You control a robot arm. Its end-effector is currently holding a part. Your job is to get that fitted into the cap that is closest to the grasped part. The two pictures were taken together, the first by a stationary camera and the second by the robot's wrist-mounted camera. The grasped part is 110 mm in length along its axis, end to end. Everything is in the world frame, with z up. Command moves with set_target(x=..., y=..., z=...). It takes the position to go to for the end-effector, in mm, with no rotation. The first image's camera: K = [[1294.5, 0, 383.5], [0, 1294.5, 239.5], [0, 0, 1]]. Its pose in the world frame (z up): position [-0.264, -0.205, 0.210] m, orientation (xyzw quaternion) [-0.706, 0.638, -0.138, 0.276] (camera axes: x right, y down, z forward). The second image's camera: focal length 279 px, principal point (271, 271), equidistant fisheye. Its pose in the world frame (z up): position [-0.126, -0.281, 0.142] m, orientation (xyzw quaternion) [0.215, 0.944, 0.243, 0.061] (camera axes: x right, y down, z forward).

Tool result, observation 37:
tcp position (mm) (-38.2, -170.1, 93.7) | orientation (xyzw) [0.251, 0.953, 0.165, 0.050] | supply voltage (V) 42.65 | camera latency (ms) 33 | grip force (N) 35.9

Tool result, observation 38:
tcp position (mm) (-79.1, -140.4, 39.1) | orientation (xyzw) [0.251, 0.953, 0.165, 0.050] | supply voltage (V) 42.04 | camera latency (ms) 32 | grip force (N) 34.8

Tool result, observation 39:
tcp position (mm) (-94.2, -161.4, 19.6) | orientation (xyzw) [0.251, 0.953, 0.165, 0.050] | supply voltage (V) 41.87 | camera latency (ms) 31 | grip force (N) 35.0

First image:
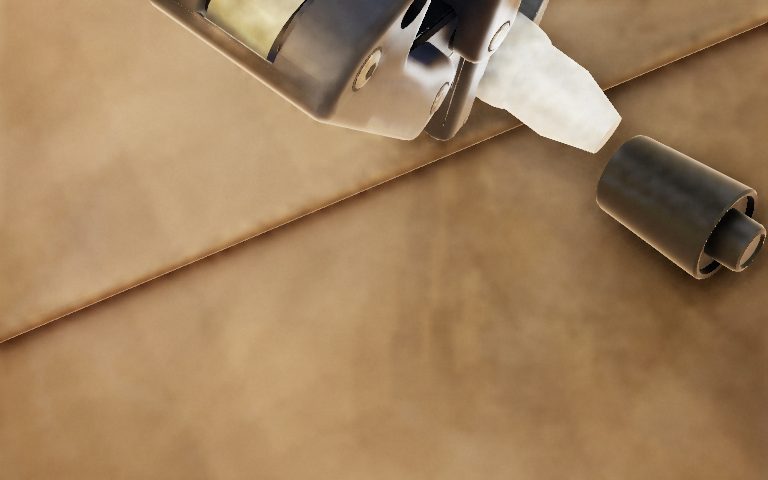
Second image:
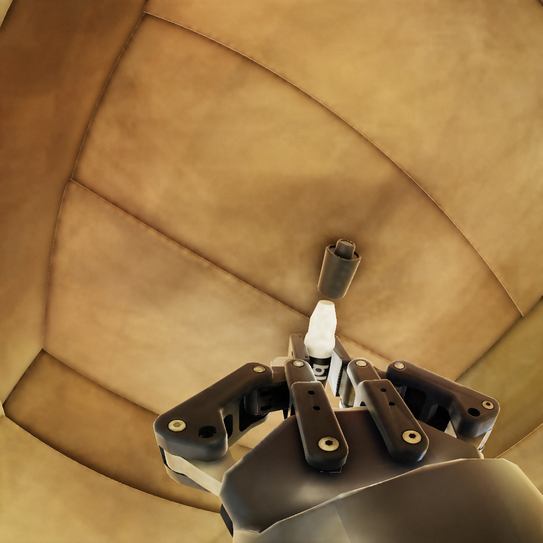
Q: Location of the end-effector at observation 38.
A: (-79.1, -140.4, 39.1)
